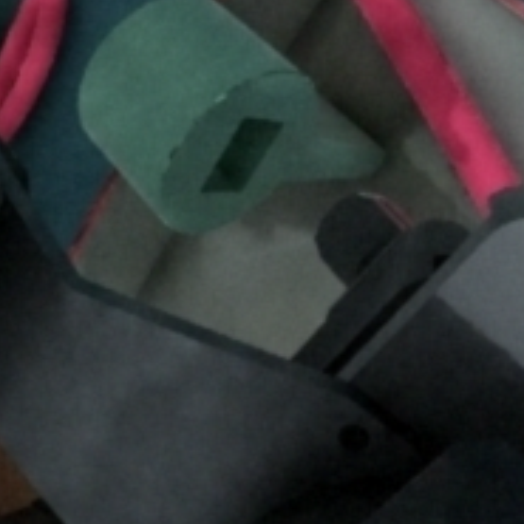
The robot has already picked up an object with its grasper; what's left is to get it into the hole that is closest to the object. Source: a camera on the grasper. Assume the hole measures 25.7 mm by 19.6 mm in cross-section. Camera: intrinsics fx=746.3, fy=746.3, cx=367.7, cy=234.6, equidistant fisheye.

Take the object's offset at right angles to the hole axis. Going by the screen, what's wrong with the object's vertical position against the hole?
It's high
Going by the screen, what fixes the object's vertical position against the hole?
Bring it lower
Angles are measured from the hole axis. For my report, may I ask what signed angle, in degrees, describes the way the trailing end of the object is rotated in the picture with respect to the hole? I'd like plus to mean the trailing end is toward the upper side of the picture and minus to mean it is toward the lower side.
-4.5°
